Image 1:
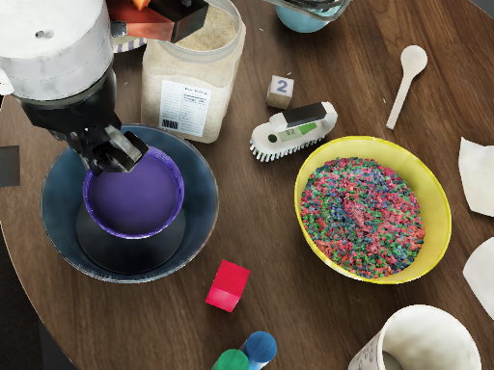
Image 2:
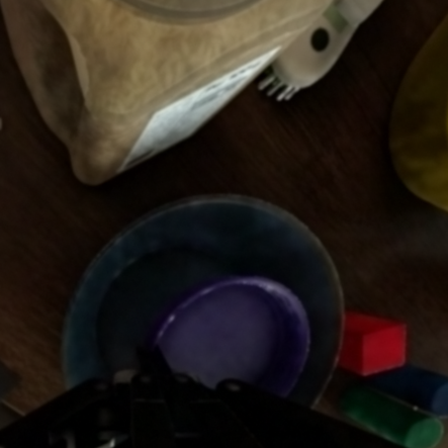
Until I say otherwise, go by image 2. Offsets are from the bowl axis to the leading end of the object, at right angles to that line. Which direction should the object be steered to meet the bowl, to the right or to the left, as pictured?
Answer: It should be steered to the left.
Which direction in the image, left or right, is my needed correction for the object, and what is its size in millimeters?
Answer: Left, 2 mm
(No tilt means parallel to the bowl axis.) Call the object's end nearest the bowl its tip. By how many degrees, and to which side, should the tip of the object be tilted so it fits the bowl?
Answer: 6° to the right
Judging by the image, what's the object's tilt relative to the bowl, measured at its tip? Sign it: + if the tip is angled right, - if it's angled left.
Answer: -6°
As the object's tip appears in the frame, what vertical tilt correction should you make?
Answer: Tip tilted down
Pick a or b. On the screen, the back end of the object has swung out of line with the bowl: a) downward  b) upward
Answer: a
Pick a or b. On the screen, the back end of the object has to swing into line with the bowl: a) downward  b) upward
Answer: b
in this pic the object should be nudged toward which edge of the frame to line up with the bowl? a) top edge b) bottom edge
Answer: b
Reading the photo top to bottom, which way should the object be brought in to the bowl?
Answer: Toward the bottom
